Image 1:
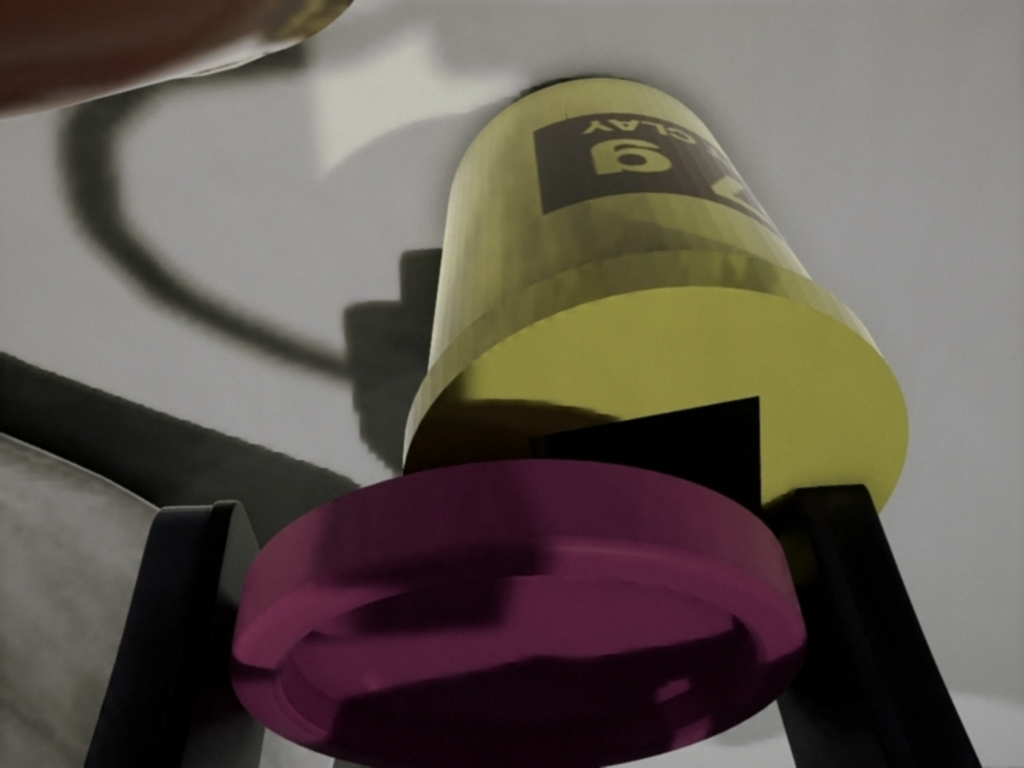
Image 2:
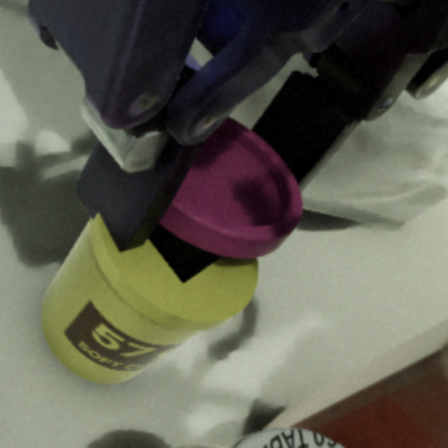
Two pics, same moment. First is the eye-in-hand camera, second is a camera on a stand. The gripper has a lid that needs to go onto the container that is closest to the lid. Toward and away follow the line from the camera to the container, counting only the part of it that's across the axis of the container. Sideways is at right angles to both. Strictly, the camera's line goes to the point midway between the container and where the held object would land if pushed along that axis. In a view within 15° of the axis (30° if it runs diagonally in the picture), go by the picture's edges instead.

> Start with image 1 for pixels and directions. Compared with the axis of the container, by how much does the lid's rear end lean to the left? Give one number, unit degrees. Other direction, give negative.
+1.5
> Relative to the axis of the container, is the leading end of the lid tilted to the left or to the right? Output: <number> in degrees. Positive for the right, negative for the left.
+1.5
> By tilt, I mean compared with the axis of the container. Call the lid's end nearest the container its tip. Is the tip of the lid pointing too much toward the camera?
Yes
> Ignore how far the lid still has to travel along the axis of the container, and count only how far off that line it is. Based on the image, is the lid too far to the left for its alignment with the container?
Yes
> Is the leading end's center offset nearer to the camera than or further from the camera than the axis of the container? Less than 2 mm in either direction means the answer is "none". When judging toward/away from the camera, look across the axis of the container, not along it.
Further
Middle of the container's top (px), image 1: [652, 492]
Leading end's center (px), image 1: [517, 615]
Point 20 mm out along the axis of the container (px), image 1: [700, 696]
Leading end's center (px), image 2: [205, 181]
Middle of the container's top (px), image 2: [182, 235]
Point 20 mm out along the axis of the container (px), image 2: [226, 189]
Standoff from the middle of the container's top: 5.0 mm
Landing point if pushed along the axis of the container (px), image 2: [196, 192]
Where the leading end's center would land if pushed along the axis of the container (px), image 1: [514, 571]
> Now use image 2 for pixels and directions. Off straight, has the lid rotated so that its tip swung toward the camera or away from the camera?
Toward the camera
